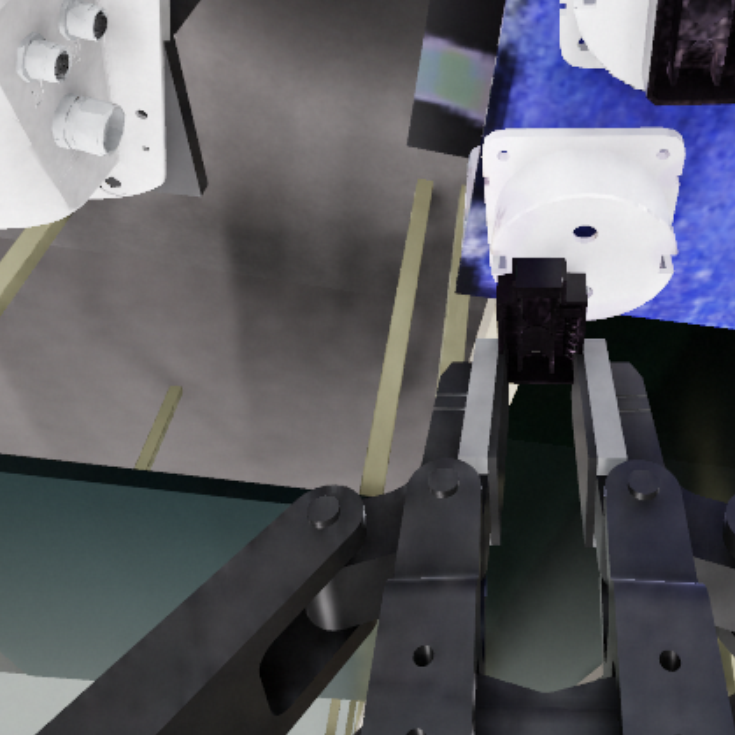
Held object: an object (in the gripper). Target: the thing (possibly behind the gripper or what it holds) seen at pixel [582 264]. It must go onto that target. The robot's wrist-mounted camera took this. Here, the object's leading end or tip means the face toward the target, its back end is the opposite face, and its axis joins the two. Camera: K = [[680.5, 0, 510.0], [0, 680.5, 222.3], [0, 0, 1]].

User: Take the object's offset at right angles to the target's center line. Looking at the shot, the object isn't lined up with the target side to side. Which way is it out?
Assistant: Left
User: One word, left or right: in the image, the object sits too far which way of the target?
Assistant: left
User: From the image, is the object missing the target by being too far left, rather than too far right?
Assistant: Yes
